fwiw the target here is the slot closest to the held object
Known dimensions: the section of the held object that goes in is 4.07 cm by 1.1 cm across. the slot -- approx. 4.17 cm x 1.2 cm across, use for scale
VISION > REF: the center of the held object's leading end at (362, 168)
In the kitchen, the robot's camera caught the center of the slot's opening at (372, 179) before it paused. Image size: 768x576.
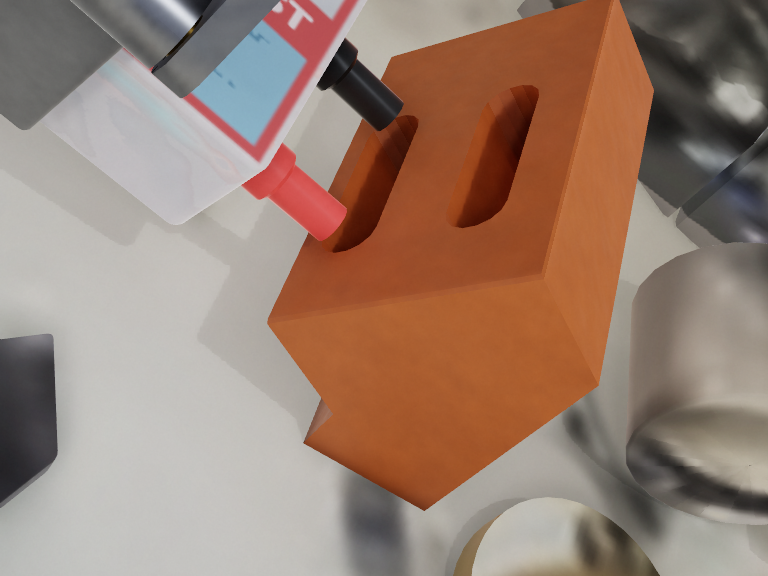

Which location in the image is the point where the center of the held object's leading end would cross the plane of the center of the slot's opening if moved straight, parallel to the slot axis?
(370, 181)
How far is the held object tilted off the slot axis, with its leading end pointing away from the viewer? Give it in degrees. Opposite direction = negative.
-11
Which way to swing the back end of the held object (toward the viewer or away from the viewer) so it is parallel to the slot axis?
toward
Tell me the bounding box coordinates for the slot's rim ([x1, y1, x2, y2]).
[321, 115, 418, 251]
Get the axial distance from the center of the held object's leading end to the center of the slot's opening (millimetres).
3.4
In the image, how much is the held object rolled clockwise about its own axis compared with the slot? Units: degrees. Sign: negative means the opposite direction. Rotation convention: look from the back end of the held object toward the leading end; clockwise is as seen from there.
9
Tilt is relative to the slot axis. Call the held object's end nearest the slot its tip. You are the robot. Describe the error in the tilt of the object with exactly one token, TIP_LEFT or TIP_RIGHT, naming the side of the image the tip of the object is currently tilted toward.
TIP_RIGHT
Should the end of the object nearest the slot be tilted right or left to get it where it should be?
left
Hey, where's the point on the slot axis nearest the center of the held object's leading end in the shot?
(364, 166)
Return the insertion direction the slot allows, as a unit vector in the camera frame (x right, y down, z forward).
[0.44, 0.70, 0.56]
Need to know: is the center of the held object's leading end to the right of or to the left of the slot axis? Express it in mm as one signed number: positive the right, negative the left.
-0.5
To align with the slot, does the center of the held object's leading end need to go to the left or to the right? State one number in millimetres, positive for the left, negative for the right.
-0.5
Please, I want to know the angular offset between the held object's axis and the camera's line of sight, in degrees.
74
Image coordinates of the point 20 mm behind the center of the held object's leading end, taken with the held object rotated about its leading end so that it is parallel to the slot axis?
(312, 85)
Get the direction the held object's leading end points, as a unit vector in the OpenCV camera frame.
[0.72, 0.60, 0.36]
